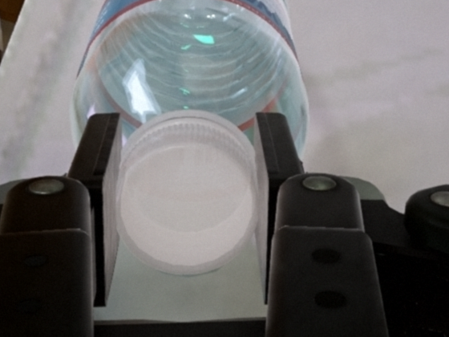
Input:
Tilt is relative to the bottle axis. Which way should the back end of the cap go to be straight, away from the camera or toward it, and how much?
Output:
Away from the camera, 7 degrees.
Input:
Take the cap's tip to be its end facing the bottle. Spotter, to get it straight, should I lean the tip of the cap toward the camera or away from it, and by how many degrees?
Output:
Toward the camera, 7°
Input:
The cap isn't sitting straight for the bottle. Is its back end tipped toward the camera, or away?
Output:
Toward
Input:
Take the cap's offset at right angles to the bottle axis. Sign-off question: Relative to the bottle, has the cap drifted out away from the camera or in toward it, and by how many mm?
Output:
In toward the camera, 16.1 mm
